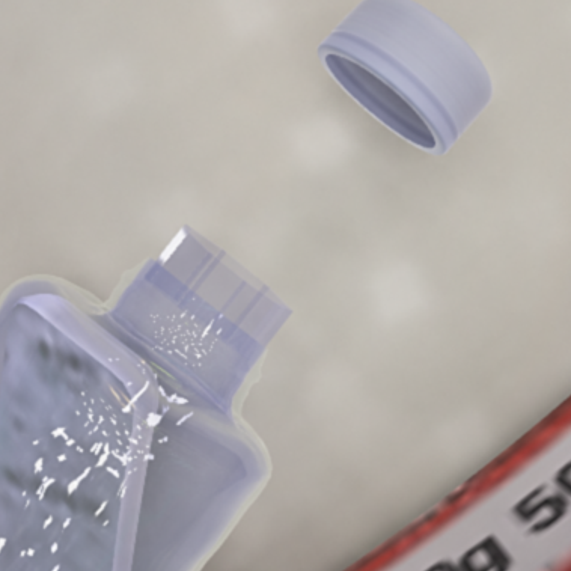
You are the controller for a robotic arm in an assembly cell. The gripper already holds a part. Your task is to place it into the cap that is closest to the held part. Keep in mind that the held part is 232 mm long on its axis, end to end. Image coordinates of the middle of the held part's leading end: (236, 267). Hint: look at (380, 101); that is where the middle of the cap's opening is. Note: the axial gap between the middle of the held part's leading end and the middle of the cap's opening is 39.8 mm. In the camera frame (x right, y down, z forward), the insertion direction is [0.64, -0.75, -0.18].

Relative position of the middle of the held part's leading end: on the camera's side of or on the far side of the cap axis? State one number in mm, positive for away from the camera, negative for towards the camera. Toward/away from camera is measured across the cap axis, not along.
-6
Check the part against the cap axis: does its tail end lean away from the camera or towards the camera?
towards
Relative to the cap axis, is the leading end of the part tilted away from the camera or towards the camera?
away
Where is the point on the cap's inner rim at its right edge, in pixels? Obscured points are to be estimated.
(433, 147)
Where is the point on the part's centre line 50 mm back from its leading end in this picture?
(72, 486)
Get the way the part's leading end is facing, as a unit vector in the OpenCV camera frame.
[0.62, -0.79, 0.06]
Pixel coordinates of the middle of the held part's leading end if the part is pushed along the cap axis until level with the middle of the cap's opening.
(382, 93)
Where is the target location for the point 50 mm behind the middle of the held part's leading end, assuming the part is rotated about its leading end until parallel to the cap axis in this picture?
(92, 464)
